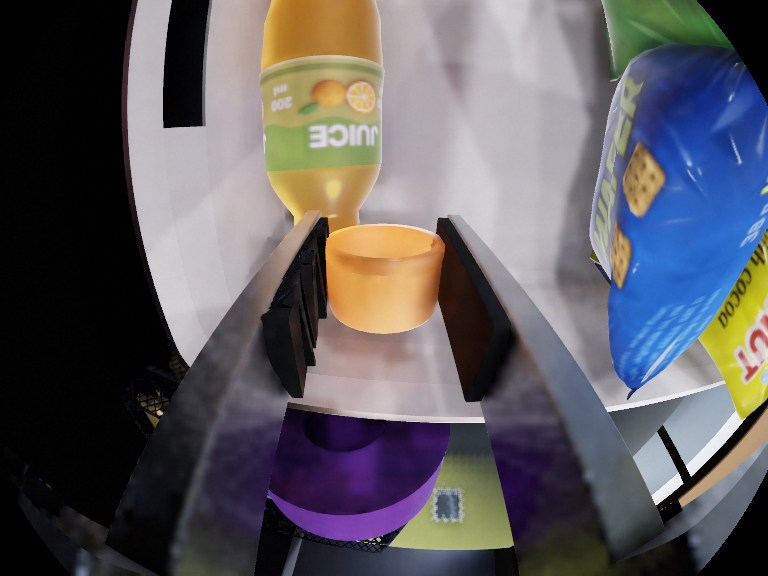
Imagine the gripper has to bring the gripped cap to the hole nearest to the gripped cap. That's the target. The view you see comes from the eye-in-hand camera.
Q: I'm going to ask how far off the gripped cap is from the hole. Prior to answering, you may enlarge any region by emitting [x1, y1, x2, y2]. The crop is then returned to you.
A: [250, 150, 600, 500]
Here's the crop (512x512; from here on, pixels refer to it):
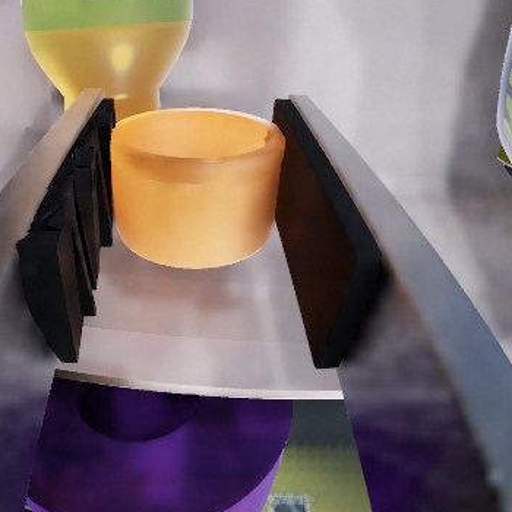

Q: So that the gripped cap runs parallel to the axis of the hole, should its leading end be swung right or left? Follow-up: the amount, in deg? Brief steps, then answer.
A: Leading end at (194, 225)
10 mm back along its center line: (195, 178)
If it were straight, that would be at (195, 178)
The difference has a component of 0.1 px right
At about 5.48 px/mm, that's 0.1 / 5.48 = 0.0 mm
Its rear end leans asin(0.0 / 10) = 0° that way
=> 0°

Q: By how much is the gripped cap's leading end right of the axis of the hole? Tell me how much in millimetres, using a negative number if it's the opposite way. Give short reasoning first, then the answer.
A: Leading end at (194, 225), hole at (136, 388)
Gap along the axis ≈ 45.2 mm
Pushed straight in, it lands at (193, 379)
Its miss has a component of 57.7 px right
Scale that way ≈ 3.98 px/mm
Offset = 57.7 / 3.98 = 14.5 mm
=> 14.5

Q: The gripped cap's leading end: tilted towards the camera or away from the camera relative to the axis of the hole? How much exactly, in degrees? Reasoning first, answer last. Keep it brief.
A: Leading end at (194, 225)
10 mm back along its center line: (195, 178)
If it were straight, that would be at (195, 178)
The difference has a component of 0.4 px towards the camera
At about 2.23 px/mm, that's 0.4 / 2.23 = 0.2 mm
Its rear end leans asin(0.2 / 10) = 1° that way, so its leading end points away from the camera
=> Away, 1°

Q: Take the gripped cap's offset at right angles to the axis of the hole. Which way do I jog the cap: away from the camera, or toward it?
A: toward

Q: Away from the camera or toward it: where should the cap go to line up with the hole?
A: Toward it
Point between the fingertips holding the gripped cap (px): (195, 139)
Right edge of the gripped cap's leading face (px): (270, 222)
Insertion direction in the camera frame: [-0.01, 0.90, 0.44]
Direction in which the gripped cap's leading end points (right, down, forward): [-0.01, 0.89, 0.46]
